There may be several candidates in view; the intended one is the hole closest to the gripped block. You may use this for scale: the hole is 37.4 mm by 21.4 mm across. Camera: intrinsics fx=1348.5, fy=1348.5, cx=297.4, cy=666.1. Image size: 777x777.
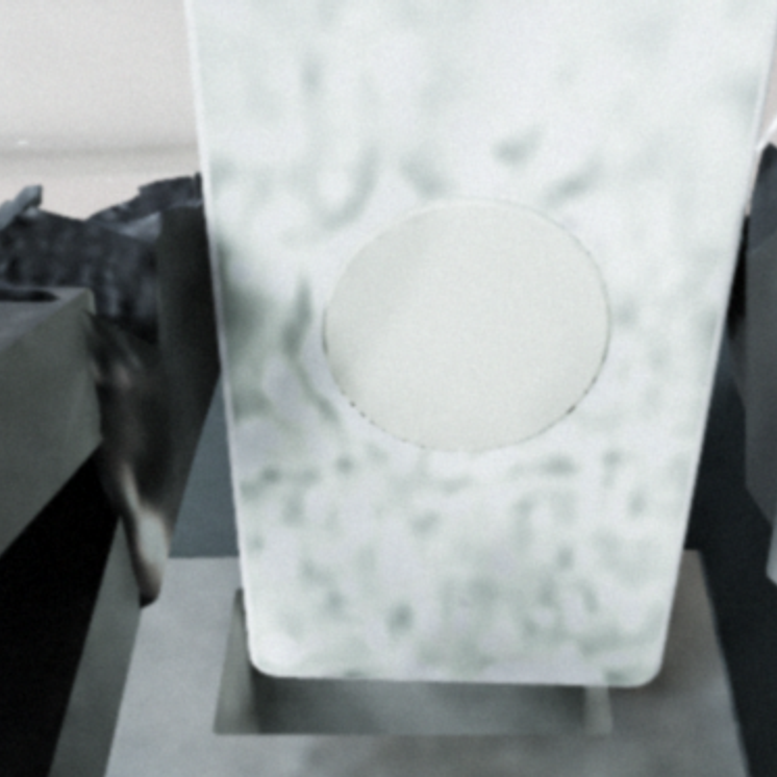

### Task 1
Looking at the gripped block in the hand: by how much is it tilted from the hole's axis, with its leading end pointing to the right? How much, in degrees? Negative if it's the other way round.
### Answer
-1
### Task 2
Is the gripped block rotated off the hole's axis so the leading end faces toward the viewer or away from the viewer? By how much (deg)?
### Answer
away, 1°
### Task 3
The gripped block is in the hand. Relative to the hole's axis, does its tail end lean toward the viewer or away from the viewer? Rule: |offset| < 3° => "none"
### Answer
none
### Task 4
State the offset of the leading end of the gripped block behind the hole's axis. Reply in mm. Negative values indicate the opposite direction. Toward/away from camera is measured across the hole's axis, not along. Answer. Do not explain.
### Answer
0.6
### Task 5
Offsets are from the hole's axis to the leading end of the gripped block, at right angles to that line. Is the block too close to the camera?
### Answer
No.
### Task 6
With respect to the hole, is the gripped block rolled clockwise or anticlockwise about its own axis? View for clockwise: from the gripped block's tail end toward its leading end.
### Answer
clockwise
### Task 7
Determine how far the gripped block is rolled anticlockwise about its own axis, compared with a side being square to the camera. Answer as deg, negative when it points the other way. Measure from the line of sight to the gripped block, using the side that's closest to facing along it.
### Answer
0
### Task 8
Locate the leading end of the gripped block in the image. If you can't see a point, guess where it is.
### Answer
[453, 607]
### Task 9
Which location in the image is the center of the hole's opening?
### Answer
[411, 655]
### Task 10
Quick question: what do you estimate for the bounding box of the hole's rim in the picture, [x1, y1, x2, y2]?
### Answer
[211, 582, 613, 734]
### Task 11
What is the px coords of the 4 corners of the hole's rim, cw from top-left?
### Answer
[236, 587], [594, 582], [613, 734], [211, 734]
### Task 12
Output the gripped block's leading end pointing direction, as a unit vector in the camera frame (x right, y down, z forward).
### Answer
[0.07, 0.70, 0.71]
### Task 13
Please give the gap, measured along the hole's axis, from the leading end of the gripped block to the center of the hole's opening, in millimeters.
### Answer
5.7 mm
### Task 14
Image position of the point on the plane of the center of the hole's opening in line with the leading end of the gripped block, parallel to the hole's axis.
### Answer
[453, 650]
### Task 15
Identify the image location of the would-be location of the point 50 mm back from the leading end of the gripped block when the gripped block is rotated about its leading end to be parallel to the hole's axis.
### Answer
[451, 76]
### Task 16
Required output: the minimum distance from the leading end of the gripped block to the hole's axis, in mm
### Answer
4.3 mm
